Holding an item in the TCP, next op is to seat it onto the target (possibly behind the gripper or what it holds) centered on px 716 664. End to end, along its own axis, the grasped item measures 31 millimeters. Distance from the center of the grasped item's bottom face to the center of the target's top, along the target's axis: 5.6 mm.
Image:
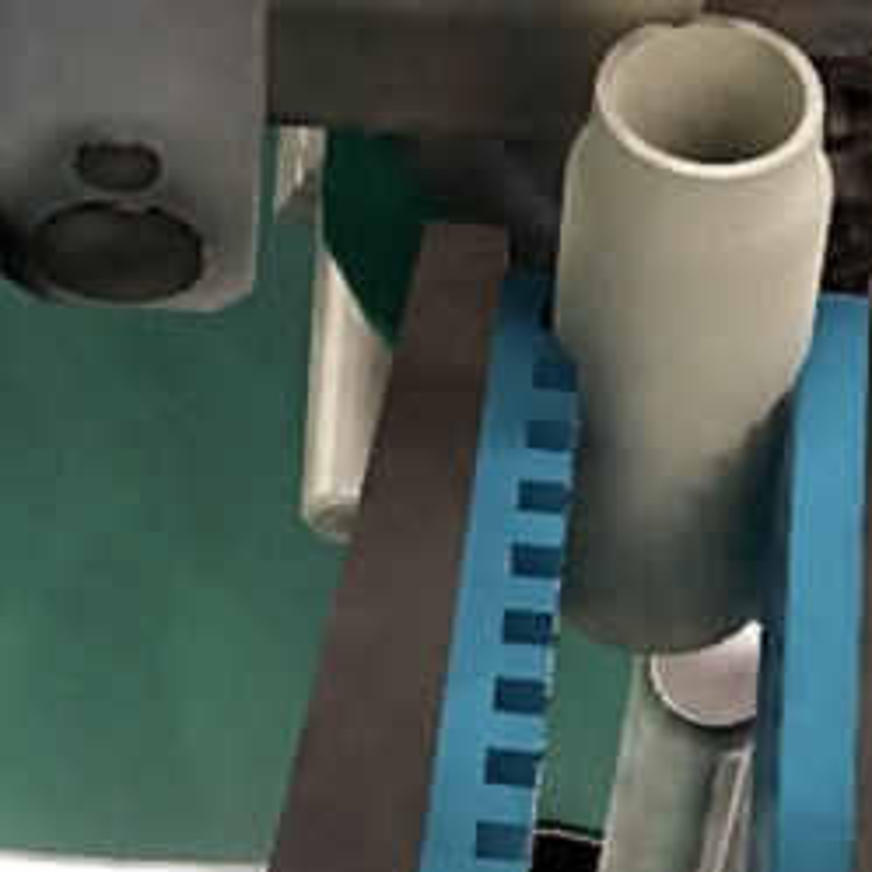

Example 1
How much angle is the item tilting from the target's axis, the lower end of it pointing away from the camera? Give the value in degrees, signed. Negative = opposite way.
-9

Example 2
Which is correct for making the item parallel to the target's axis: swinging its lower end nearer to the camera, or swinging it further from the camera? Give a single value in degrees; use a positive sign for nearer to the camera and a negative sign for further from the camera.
-9

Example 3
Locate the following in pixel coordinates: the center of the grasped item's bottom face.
(653, 566)

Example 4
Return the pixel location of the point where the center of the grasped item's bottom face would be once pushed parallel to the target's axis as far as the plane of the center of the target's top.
(642, 625)

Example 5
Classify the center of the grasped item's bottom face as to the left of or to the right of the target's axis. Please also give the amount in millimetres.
3.7 mm left

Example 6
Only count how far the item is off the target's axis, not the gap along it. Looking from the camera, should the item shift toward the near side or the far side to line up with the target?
Near side

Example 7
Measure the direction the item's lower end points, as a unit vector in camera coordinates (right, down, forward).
[-0.08, 0.65, 0.75]

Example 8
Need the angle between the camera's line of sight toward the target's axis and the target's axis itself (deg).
29

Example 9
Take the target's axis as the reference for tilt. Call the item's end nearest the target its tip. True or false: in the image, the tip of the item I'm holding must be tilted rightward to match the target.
False

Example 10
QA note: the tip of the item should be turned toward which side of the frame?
Left

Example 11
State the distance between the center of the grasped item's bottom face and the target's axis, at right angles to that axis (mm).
3.9
